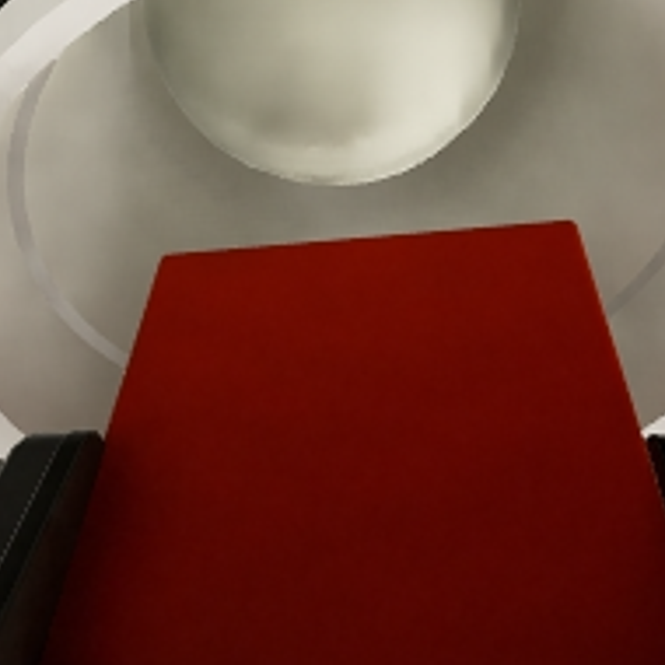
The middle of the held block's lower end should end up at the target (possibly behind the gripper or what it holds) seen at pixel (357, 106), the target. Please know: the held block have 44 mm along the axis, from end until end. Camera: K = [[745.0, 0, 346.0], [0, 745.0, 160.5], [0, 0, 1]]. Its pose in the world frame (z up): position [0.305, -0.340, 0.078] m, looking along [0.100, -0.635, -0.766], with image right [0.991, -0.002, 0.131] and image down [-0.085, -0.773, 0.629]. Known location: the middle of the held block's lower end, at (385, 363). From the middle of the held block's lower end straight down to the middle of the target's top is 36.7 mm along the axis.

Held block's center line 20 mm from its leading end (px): (387, 527)
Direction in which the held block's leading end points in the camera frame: [0.03, -0.62, 0.79]
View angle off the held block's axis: 53 deg
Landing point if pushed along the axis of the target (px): (345, 170)
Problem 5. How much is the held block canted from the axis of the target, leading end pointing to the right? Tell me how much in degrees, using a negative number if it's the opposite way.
9
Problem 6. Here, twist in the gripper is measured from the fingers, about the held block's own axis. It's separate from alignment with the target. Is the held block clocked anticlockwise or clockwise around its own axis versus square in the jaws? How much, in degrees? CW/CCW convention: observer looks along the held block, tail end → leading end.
6 deg anticlockwise
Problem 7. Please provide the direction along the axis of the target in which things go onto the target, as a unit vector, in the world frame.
[0.00, 0.00, -1.00]
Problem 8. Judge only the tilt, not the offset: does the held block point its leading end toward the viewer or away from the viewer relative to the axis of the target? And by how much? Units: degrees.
3 deg away
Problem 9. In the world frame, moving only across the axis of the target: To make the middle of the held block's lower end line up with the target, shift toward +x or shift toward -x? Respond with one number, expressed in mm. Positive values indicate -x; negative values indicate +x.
-1.8
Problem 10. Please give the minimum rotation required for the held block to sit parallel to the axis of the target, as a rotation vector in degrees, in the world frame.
[1, 9, 0]
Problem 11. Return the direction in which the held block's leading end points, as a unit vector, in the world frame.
[0.16, -0.02, -0.99]
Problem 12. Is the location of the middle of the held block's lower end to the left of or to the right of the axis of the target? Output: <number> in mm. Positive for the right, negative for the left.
-3.9
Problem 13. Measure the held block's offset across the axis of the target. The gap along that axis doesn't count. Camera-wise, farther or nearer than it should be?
Farther
